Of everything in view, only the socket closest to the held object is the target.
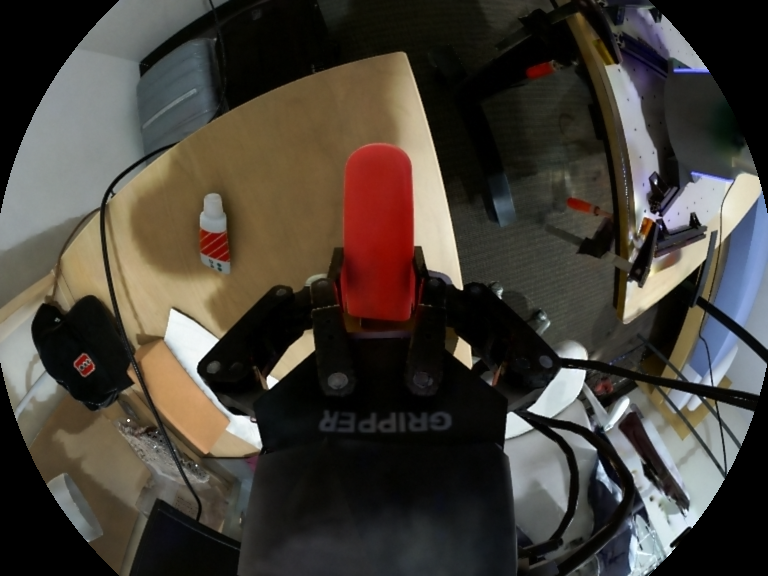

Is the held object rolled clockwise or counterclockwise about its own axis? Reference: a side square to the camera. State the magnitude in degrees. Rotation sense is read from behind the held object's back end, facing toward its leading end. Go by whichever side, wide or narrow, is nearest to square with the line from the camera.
Clockwise, 8.9 deg
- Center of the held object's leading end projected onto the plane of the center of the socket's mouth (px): (379, 313)

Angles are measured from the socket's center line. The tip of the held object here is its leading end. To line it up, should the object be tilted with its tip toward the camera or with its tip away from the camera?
Tilt it 3.5° with its tip away from the camera.

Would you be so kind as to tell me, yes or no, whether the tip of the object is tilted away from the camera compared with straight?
No

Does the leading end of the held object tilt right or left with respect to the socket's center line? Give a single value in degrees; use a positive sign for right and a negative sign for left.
-0.1
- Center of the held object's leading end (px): (379, 308)

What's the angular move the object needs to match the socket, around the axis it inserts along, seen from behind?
11.4 degrees counterclockwise

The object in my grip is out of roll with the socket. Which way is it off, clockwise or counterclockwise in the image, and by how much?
Clockwise, by 11.4°.
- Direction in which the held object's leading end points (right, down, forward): [0.00, 0.80, 0.60]

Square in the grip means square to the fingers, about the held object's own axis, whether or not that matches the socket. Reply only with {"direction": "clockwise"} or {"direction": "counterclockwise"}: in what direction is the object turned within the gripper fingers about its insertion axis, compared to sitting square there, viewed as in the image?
{"direction": "clockwise"}

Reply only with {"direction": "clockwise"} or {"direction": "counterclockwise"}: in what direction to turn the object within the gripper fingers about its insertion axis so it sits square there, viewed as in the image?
{"direction": "counterclockwise"}
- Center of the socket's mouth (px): (392, 315)

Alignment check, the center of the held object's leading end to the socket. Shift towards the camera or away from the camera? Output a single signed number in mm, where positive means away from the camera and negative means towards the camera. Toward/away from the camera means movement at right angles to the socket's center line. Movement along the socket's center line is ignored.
-1.8

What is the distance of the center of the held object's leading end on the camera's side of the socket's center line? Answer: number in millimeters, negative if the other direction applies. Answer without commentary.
-1.8
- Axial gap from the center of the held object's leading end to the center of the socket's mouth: 5.0 mm
